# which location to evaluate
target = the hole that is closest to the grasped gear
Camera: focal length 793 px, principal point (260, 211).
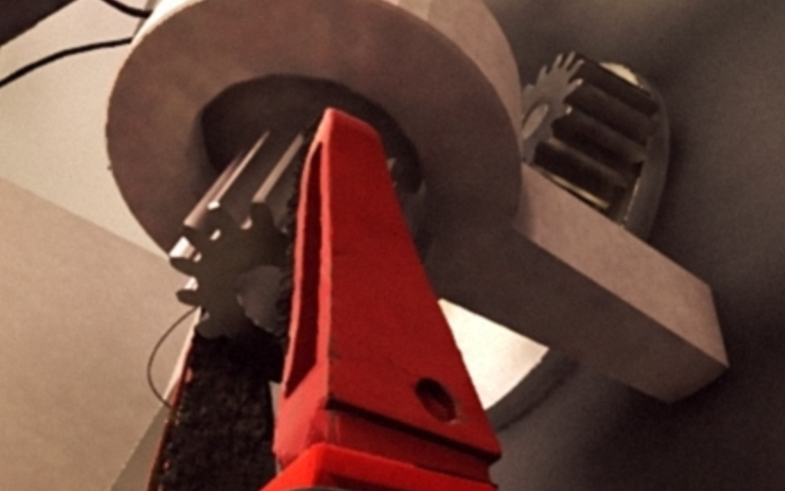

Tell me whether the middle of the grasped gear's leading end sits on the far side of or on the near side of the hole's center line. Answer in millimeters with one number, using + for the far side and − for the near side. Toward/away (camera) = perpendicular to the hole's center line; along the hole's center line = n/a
+4
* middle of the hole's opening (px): (300, 180)
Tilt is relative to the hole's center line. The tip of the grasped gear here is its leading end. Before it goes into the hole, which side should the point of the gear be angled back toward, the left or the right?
It should be angled back toward the left.
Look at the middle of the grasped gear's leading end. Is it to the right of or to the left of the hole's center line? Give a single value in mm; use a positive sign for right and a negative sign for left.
+7
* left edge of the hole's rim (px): (184, 145)
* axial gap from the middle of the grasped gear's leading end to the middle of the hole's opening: 4 mm
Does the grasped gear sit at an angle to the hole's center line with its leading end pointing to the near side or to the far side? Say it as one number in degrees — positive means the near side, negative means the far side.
-2
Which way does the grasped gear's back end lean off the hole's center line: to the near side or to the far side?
near side
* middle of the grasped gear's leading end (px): (325, 219)
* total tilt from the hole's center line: 9°
